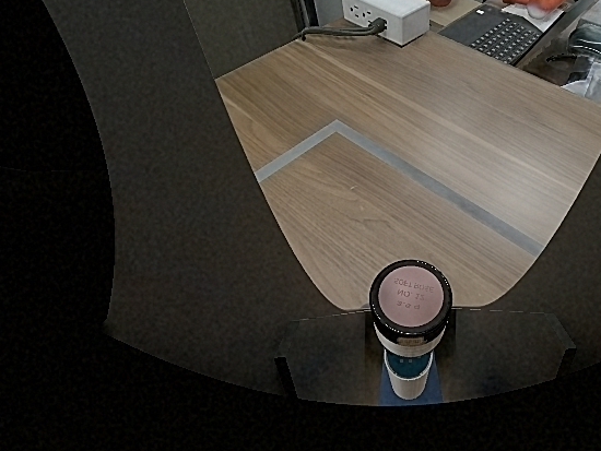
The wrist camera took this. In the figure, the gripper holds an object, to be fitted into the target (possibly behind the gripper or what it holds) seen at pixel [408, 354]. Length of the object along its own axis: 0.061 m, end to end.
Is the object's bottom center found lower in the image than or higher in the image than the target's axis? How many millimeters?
Lower, 2 mm

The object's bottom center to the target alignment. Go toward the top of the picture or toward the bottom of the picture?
Up

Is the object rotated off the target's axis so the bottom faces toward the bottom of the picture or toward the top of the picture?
Up

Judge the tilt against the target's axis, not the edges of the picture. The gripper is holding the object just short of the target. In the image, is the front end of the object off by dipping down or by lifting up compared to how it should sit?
up
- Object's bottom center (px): (408, 355)
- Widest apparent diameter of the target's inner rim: 46 px
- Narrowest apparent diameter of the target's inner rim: 45 px
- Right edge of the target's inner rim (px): (431, 354)
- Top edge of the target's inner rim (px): (408, 332)

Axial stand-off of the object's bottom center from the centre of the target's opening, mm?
Unclear when looking along the axis: probably 3 to 17 mm. A look from the side would help.
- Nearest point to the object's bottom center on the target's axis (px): (408, 351)
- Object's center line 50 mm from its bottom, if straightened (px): (408, 305)
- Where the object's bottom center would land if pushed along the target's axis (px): (408, 359)
